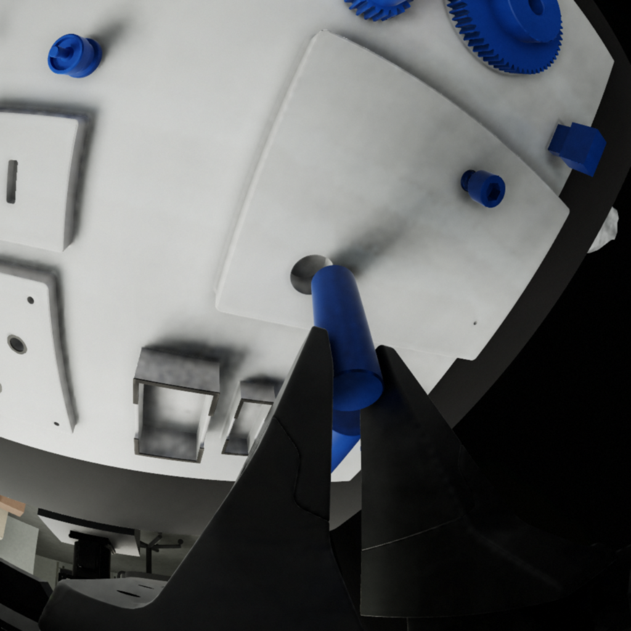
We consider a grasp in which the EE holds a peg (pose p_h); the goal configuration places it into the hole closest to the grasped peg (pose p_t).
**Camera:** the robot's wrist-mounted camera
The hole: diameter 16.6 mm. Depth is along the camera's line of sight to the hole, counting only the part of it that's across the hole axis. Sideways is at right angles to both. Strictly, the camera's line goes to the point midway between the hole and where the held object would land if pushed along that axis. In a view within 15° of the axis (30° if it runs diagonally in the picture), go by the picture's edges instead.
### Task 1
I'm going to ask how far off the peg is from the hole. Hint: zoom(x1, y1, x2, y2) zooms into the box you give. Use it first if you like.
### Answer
zoom(240, 220, 450, 430)
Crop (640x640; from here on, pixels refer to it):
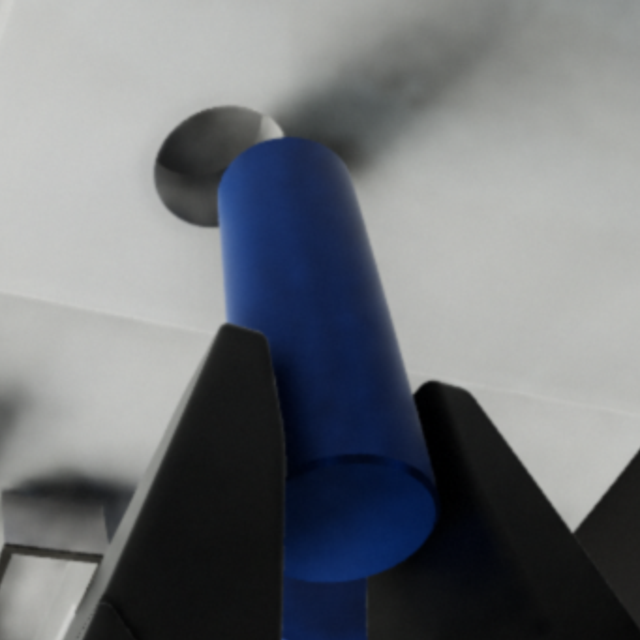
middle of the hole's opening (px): (223, 169)
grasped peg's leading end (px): (285, 195)
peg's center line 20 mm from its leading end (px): (303, 298)
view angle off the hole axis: 31°
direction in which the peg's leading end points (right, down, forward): [-0.05, -0.61, 0.79]
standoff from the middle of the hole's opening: 6.6 mm
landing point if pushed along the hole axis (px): (271, 168)
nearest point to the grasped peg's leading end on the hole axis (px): (235, 196)
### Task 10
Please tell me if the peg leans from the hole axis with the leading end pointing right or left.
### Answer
right
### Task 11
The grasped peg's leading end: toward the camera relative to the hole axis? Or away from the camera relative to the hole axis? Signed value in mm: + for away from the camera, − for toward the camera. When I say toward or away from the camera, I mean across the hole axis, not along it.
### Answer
3.0
